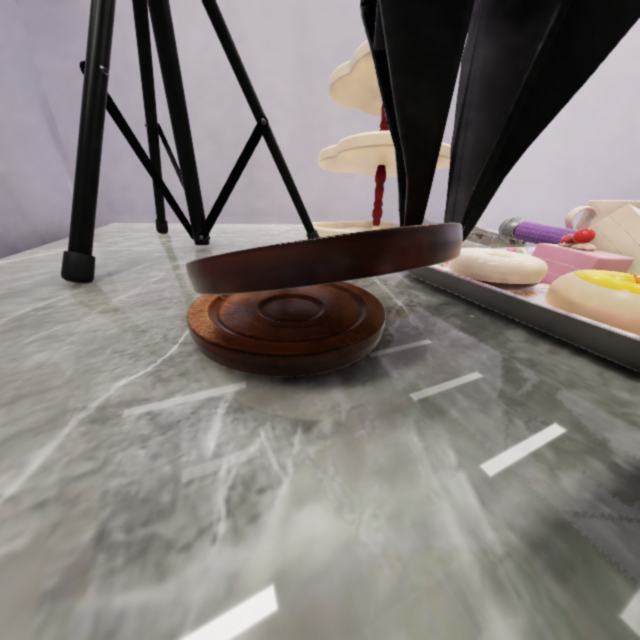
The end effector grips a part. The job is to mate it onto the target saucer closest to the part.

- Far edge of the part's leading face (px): (320, 267)
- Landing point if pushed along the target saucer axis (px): (321, 317)
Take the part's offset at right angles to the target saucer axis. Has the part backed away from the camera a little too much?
No
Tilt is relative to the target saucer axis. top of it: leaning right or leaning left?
left
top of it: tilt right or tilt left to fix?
right
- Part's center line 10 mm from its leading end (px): (320, 249)
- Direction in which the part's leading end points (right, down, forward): [0.14, 0.96, 0.26]
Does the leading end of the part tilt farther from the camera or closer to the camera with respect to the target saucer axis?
Closer
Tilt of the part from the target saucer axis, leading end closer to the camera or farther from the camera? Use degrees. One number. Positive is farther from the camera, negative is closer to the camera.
-13
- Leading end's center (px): (323, 271)
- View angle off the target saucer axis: 67°
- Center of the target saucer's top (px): (291, 300)
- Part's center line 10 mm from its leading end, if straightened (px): (324, 250)
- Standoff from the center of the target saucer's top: 24 mm
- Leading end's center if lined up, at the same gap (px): (290, 260)
